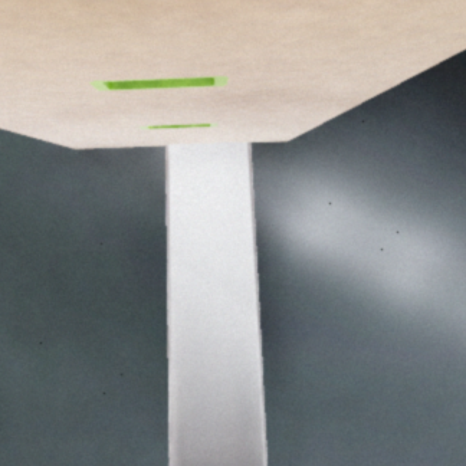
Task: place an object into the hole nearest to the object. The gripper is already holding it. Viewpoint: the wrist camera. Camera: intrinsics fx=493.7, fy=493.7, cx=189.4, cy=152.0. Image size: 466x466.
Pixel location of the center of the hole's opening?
(160, 83)
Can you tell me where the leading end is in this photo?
(208, 144)
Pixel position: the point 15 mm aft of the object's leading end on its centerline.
(212, 298)
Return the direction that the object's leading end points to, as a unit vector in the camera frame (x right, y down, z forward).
[-0.02, -0.99, 0.12]
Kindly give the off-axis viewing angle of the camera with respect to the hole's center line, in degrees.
78.2
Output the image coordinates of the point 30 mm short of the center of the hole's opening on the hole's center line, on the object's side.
(170, 416)
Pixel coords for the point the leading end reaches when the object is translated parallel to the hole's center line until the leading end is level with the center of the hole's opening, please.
(206, 89)
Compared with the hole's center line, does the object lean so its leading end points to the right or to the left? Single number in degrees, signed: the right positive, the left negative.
+0.9
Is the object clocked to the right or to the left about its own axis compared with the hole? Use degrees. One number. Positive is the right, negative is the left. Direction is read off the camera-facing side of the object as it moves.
-2.3
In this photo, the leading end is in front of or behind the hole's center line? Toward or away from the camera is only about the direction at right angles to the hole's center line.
behind
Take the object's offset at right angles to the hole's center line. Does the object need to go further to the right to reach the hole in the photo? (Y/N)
N
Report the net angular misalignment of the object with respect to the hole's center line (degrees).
3.1
